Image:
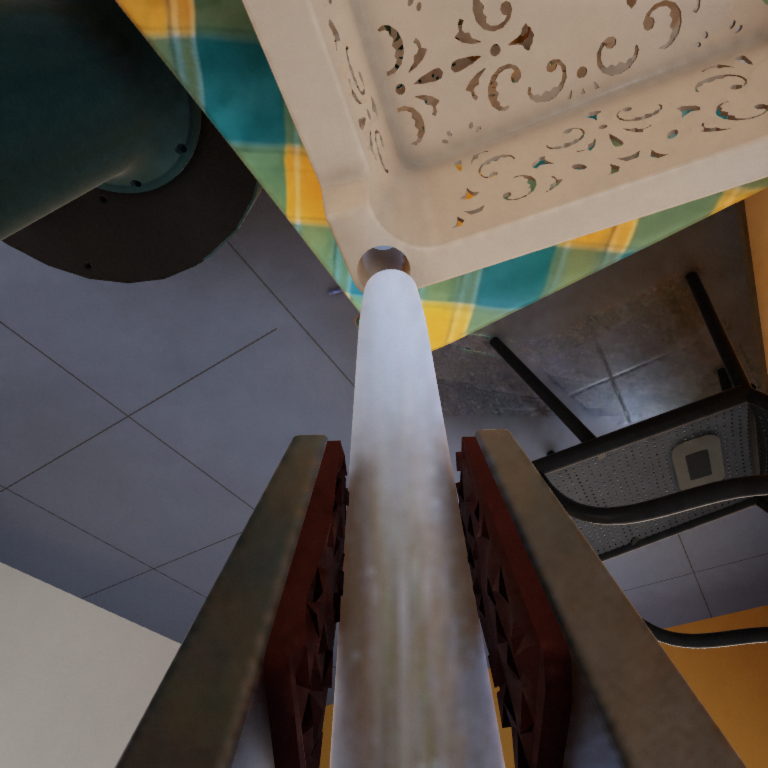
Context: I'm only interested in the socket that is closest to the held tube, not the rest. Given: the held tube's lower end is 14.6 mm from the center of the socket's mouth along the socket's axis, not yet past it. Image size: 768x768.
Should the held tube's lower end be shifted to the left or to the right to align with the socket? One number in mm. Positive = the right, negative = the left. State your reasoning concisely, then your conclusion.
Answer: Leading end at [390, 293], socket at [383, 271]
Gap along the axis ≈ 14.6 mm
Pushed straight in, it lands at [389, 270]
Its miss has a component of 6.3 px to the right
Scale that way ≈ 3.28 px/mm
Offset = 6.3 / 3.28 = 1.9 mm
So: -1.9
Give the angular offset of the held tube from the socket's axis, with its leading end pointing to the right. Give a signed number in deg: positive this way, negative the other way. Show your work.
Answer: Leading end at [390, 293]
50 mm back along its center line: [397, 410]
If it were straight, that would be at [395, 416]
The difference has a component of 2.0 px to the right
At about 5.06 px/mm, that's 2.0 / 5.06 = 0.4 mm
Its tail end leans asin(0.4 / 50) = 0° that way
So: 0
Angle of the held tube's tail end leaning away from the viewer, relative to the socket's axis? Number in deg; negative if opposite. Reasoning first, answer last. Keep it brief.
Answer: Leading end at [390, 293]
50 mm back along its center line: [397, 410]
If it were straight, that would be at [395, 416]
The difference has a component of 5.8 px toward the viewer
At about 3.69 px/mm, that's 5.8 / 3.69 = 1.6 mm
Its tail end leans asin(1.6 / 50) = 2° that way, so its leading end points away from the viewer
So: -2
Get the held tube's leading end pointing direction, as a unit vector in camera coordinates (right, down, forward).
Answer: [-0.01, -0.61, 0.79]
